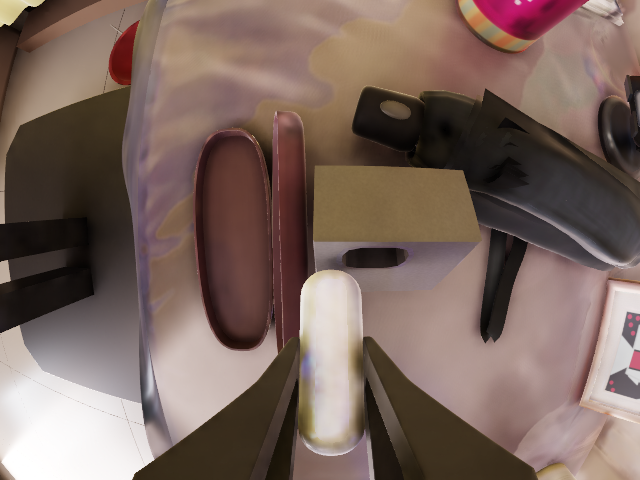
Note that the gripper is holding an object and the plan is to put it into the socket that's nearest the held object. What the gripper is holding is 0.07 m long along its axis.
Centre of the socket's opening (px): (375, 258)
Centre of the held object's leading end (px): (330, 272)
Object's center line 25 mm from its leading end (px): (331, 334)
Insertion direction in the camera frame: [0.01, -0.90, 0.44]
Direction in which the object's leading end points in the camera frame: [0.00, -0.88, 0.47]
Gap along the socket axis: 2.9 mm
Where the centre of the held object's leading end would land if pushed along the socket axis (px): (330, 265)
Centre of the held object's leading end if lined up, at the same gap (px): (375, 265)
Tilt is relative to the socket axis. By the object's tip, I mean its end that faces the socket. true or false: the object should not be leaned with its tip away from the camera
true
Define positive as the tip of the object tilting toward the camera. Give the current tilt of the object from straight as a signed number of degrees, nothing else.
-1.9
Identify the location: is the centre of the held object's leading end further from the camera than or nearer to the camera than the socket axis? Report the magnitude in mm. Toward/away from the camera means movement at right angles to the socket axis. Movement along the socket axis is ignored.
5.5 mm further
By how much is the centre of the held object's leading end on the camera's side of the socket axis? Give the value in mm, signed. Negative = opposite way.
-5.5
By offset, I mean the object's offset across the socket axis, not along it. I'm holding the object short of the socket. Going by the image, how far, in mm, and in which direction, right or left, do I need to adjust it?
17.6 mm, right
